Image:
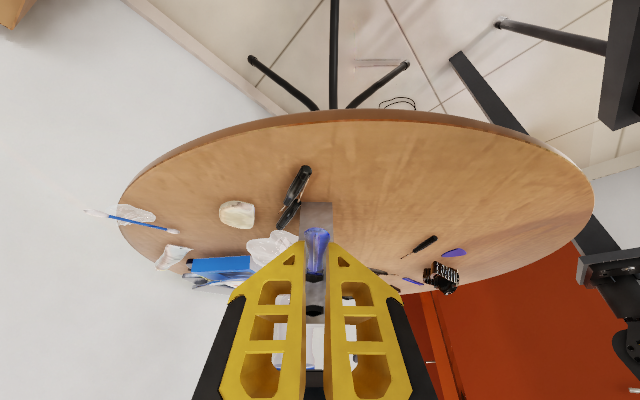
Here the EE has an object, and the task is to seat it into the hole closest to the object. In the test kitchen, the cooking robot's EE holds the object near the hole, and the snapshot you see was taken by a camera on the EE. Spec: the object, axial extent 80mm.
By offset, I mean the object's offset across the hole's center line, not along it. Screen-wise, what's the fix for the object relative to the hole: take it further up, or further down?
Take it further down on the screen.
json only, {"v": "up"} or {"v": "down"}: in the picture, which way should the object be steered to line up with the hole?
{"v": "down"}
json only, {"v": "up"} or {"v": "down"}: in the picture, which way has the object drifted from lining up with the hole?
{"v": "up"}
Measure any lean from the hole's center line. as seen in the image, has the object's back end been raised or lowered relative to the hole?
it's been lowered.
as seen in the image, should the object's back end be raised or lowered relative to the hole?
it should be raised.
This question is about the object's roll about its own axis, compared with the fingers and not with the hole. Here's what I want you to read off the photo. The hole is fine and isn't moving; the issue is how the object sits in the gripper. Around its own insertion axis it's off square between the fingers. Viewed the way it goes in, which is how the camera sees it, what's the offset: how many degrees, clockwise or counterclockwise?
7 degrees clockwise
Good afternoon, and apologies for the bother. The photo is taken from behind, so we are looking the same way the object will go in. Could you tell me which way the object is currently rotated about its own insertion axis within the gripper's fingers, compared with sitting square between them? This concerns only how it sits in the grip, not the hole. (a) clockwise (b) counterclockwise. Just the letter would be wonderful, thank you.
a
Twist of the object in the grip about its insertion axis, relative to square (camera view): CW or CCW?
CW
